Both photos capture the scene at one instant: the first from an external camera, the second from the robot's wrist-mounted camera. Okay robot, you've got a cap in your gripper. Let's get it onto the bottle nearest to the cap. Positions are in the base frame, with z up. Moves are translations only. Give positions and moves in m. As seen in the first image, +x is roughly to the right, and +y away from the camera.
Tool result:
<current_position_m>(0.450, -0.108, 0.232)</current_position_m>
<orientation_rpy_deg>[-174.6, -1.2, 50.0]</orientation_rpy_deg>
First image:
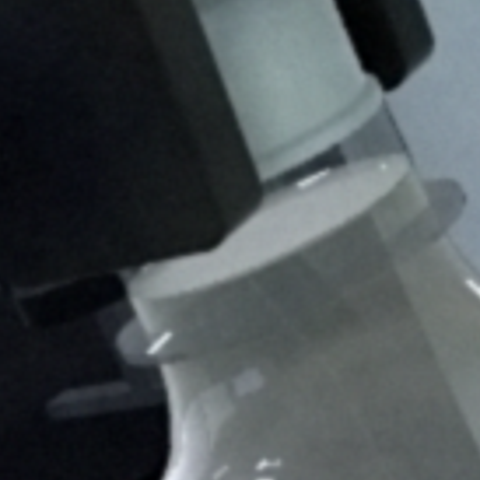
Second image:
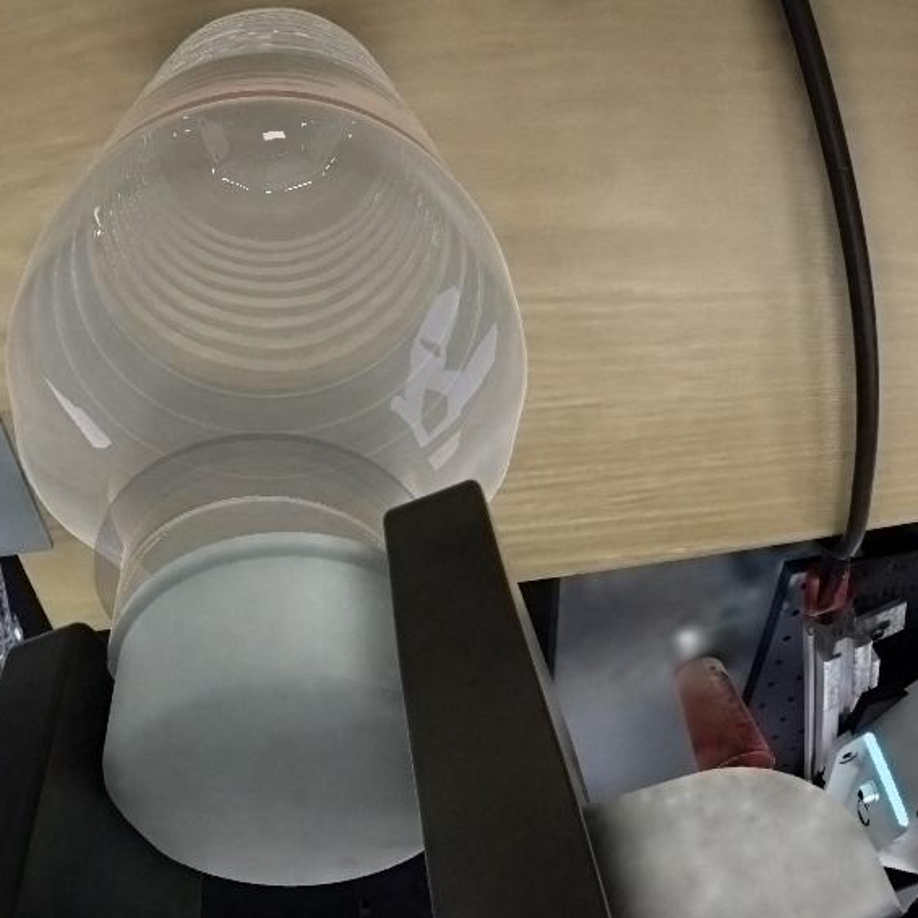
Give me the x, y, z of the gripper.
(0.450, -0.108, 0.232)
